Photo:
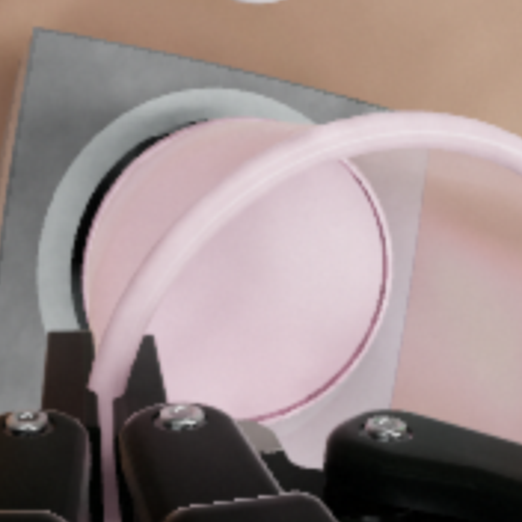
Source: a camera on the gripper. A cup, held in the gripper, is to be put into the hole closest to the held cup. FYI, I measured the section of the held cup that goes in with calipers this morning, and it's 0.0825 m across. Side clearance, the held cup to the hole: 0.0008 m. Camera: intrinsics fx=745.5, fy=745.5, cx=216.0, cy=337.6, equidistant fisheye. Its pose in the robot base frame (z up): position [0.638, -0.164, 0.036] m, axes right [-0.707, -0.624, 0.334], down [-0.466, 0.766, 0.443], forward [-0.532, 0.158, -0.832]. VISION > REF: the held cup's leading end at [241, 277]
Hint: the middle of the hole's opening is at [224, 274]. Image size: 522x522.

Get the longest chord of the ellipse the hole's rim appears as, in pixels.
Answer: 306 px

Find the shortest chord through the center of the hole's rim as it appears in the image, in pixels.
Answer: 286 px

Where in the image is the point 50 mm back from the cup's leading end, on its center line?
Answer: [305, 336]

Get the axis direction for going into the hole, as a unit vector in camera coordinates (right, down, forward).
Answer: [-0.34, -0.14, 0.93]

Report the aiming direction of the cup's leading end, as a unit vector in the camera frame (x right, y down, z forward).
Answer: [-0.22, -0.31, 0.93]

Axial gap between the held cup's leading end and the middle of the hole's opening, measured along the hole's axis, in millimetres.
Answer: 11 mm

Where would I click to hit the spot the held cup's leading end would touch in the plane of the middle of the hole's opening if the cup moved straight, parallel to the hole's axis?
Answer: [227, 274]

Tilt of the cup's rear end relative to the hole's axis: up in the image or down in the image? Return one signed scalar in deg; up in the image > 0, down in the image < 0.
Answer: -11

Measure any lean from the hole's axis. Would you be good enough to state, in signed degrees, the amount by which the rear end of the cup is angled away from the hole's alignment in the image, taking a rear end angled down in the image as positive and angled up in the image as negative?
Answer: +11°

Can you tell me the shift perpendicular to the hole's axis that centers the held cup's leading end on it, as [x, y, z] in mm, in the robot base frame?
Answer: [0.8, 0.4, -0.1]

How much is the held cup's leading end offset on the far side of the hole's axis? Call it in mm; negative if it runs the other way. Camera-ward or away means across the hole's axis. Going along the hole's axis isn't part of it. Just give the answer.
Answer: 1

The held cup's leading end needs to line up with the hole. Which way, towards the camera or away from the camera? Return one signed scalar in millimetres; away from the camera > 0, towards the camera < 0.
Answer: -1

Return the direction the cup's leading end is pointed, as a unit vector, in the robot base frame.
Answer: [-0.20, 0.04, -0.98]

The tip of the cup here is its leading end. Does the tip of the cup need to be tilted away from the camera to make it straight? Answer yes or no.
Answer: no

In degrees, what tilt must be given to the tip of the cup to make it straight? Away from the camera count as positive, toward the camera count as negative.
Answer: -5°

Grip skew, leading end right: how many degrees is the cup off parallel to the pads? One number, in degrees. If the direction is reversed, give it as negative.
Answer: -2

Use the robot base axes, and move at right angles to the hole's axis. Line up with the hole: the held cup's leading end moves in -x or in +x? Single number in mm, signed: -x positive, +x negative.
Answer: -1

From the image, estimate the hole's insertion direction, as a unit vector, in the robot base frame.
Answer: [-0.19, 0.25, -0.95]

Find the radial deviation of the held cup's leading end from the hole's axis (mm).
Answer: 1 mm
